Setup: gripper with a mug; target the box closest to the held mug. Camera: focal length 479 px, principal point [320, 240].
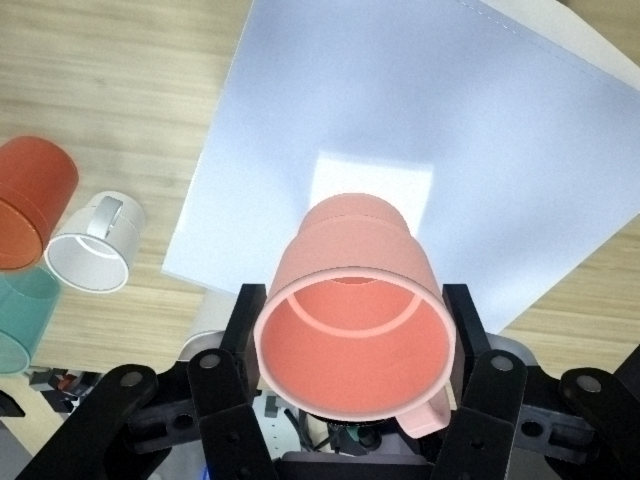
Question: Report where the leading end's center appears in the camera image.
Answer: [353, 240]
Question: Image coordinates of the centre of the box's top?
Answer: [401, 216]
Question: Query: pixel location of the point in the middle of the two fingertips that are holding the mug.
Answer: [354, 297]
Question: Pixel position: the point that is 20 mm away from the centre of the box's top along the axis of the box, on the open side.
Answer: [405, 248]
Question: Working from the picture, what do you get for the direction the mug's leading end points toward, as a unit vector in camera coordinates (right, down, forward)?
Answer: [0.06, -0.52, 0.85]
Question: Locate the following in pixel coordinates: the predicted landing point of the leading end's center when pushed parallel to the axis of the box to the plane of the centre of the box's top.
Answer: [353, 232]
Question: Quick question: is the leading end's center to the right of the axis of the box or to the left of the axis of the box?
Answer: Left
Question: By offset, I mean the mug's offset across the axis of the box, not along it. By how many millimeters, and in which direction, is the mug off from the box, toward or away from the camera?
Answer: 7.3 mm away from the camera
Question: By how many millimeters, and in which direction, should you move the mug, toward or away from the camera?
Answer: 7.3 mm toward the camera
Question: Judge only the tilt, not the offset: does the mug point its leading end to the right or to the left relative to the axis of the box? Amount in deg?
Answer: 1° left
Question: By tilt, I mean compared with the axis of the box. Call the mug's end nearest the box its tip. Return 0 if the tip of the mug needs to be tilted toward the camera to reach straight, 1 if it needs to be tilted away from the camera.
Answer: 0
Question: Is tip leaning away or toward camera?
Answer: away
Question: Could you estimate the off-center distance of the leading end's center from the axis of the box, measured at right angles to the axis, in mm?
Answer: 21.7
